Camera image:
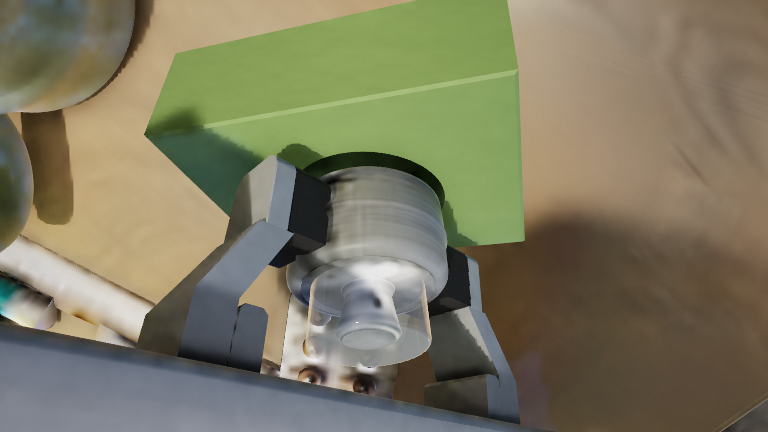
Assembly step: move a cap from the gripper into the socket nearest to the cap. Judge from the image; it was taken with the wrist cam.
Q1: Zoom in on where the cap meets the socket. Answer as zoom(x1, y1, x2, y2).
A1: zoom(230, 90, 560, 420)
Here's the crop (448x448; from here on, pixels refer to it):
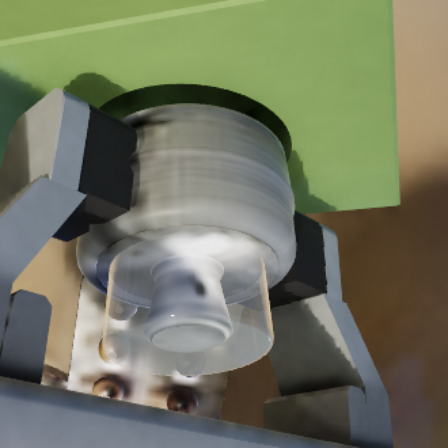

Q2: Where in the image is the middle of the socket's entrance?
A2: [188, 148]

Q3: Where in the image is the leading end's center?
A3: [185, 166]

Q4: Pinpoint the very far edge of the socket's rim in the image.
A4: [185, 198]

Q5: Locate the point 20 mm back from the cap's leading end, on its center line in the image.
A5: [188, 256]

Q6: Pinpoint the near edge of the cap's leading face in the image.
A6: [189, 100]

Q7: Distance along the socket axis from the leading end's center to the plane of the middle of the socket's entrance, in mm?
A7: 4.6 mm

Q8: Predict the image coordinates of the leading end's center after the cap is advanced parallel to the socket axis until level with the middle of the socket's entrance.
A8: [187, 147]

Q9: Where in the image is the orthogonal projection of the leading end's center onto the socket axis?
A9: [187, 168]

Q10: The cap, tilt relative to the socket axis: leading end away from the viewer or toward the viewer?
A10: away

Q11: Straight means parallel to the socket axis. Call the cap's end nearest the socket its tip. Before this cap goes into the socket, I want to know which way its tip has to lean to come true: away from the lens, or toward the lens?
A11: Toward the lens

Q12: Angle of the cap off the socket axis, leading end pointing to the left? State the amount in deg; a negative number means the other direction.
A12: +4
